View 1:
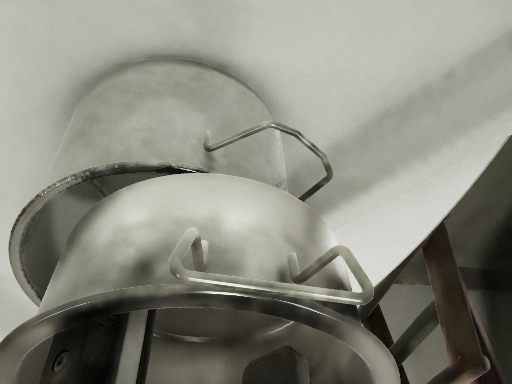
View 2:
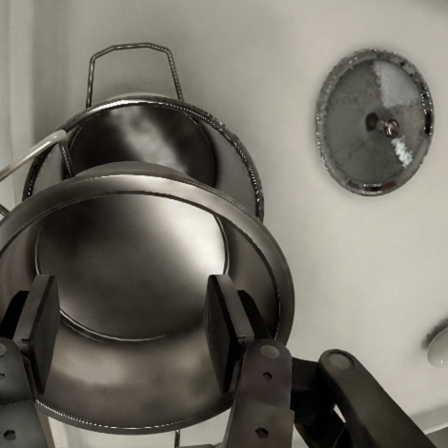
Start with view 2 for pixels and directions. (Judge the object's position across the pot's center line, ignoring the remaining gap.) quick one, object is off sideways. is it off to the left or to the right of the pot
to the left

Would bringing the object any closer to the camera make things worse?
No

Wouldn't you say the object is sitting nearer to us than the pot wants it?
No

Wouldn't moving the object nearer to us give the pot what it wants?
Yes
